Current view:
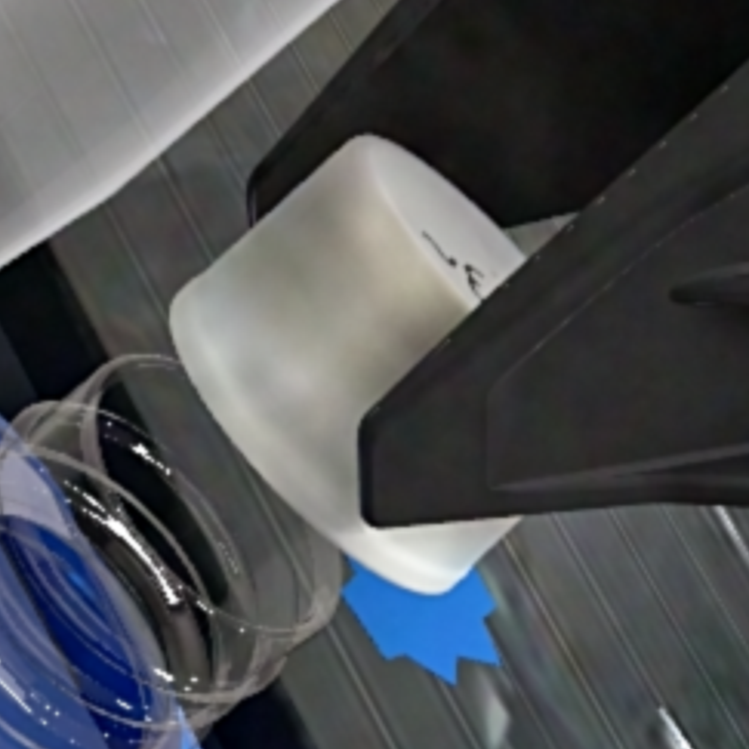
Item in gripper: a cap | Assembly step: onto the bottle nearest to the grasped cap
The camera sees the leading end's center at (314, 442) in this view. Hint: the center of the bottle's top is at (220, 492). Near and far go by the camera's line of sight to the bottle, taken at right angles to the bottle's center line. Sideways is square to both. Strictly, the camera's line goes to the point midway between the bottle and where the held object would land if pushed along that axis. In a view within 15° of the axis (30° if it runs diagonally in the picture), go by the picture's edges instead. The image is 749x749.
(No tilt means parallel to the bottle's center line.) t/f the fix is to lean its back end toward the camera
true
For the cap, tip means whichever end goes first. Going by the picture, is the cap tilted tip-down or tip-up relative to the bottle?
tip-down
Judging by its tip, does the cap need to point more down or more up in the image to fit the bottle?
up
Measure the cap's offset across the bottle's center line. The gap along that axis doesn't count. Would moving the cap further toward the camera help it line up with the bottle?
Yes
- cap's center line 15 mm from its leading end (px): (418, 344)
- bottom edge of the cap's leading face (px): (449, 589)
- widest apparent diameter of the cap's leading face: 400 px
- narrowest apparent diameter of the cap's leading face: 117 px
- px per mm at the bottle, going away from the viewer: 5.5
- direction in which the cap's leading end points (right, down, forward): [-0.71, 0.64, 0.30]
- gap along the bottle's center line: 5.1 mm
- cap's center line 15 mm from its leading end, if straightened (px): (414, 360)
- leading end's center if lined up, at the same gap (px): (253, 464)
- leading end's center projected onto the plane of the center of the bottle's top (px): (280, 469)
